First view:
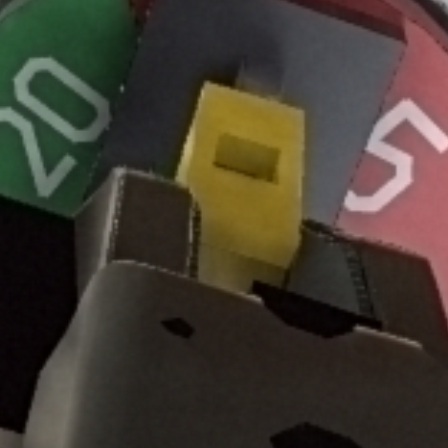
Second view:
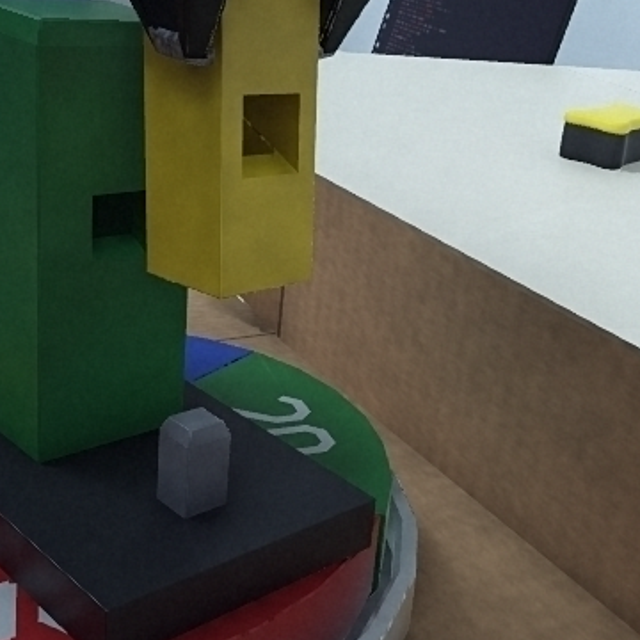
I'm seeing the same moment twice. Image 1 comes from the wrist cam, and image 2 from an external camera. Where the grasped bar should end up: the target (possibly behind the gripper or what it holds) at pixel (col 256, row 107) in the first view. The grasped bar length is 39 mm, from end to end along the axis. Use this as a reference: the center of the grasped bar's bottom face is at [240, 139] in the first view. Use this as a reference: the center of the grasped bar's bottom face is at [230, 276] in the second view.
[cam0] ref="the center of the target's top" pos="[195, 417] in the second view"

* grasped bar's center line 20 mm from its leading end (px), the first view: [231, 212]
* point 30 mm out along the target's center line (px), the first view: [251, 190]
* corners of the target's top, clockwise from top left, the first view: [244, 83], [280, 96], [268, 130], [231, 117]
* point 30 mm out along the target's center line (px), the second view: [207, 189]
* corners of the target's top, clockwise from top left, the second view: [162, 414], [202, 403], [228, 420], [189, 432]
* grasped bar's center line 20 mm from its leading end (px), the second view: [231, 111]
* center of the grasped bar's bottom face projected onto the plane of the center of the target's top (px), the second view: [222, 418]
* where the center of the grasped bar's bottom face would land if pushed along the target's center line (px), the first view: [244, 90]
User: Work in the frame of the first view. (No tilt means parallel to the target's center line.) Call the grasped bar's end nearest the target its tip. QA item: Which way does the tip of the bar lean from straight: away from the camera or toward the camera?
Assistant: The tip leans 4° toward the camera.
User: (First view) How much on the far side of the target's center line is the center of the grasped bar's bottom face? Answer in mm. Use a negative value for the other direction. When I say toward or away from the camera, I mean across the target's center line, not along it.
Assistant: -2.6
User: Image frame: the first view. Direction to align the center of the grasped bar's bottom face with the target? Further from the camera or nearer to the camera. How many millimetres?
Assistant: 2.6 mm further
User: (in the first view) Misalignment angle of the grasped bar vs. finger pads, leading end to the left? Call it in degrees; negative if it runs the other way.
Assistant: -3
